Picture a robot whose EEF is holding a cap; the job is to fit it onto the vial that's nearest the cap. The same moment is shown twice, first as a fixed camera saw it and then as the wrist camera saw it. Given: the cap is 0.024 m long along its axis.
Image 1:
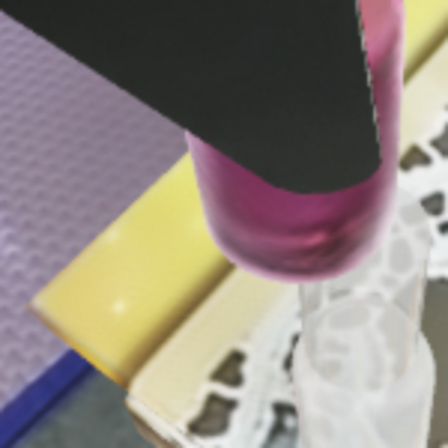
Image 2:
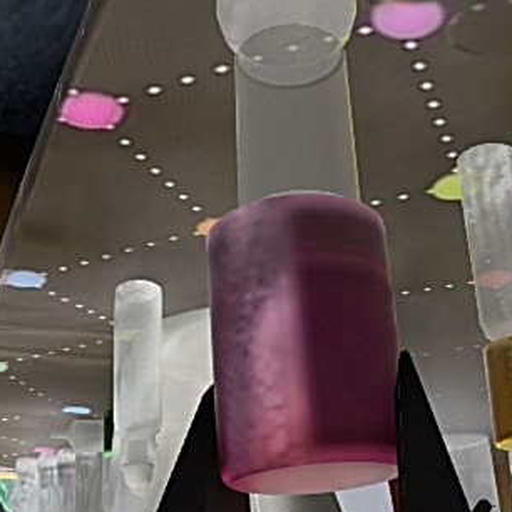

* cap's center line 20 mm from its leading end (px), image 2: (314, 440)
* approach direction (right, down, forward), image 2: [-0.06, -0.96, 0.27]
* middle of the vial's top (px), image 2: (300, 219)
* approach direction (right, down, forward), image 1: [0.06, 0.62, 0.78]
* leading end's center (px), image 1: (299, 201)
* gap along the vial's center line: 4.5 mm
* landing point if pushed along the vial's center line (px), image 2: (292, 194)
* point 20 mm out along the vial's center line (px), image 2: (312, 407)
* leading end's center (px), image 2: (295, 235)
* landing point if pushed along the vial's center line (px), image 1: (301, 229)
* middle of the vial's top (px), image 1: (361, 231)
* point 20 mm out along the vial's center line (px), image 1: (364, 84)
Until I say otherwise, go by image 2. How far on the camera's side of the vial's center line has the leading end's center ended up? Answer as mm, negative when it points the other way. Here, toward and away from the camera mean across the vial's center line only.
5.5
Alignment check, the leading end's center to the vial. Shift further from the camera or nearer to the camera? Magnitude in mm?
further, 5.5 mm
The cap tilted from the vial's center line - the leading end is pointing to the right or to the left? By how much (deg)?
left, 2 deg
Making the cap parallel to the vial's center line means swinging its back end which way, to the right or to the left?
left
